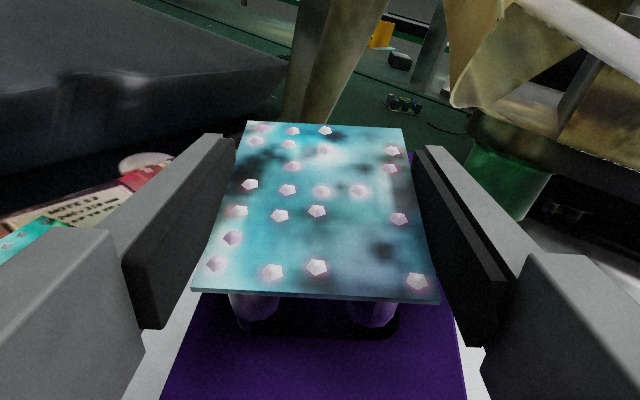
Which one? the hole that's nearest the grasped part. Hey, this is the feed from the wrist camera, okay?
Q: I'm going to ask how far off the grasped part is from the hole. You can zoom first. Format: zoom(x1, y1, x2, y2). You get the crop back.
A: zoom(110, 40, 470, 400)
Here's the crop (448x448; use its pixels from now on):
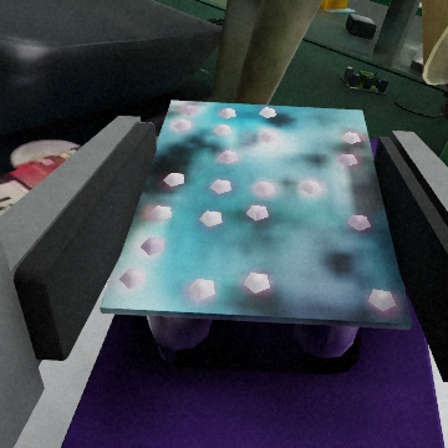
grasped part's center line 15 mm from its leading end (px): [260, 192]
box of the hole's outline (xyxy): [150, 177, 362, 379]
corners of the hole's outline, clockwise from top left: [208, 177], [353, 177], [362, 379], [150, 364]
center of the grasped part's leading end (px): [258, 246]

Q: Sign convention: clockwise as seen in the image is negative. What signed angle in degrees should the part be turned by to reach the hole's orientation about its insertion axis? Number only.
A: -4

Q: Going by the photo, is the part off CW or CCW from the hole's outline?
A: It's off 4° CCW.
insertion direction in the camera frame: [0.11, 0.72, 0.69]
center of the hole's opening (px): [268, 255]
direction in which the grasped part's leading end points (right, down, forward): [-0.04, 0.72, 0.70]

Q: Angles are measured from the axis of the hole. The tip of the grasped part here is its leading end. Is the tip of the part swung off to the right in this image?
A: No.

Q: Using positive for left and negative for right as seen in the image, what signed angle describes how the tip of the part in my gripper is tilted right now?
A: 8°

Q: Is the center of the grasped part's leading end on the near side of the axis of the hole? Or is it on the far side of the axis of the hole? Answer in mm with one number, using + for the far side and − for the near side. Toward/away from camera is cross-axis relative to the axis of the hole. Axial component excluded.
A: 0.3
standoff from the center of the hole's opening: 3.2 mm
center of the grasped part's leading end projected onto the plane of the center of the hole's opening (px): [259, 256]

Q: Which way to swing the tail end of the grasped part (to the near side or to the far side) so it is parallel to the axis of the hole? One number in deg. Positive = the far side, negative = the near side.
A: 2

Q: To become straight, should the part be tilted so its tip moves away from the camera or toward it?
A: It should be tilted so its tip moves toward the camera.

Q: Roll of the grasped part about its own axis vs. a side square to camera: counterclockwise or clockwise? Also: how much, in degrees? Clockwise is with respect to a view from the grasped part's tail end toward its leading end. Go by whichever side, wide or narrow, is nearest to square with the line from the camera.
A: clockwise, 1°
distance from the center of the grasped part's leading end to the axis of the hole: 1.7 mm
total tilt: 8°
